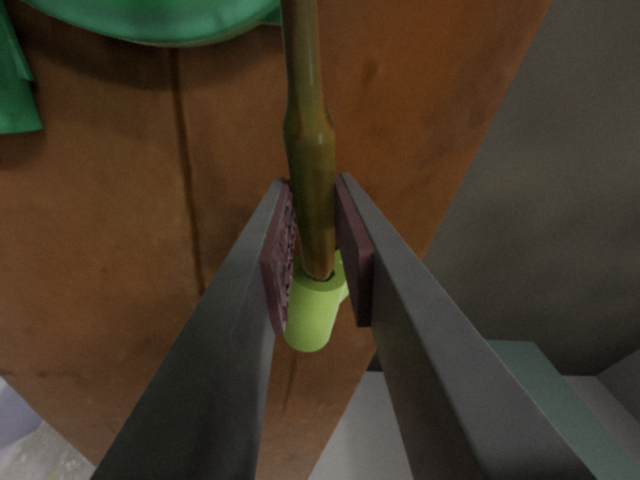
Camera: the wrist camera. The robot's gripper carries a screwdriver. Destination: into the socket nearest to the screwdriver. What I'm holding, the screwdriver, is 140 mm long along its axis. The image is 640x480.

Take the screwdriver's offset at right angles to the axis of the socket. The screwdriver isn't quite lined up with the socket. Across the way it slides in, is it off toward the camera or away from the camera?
toward
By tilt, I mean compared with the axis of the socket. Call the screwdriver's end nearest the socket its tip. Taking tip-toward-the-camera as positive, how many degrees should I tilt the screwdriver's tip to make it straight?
10 degrees
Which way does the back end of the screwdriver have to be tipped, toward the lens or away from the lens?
Away from the lens
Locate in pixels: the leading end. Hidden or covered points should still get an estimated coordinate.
[319, 275]
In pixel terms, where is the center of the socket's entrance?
[318, 270]
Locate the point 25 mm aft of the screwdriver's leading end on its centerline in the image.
[316, 237]
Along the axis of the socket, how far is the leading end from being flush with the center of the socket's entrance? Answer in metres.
0.0012 m
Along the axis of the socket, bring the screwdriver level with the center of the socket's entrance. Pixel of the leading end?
[319, 276]
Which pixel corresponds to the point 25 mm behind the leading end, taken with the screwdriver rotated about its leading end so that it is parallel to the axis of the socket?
[328, 233]
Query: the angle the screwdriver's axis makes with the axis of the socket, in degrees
14
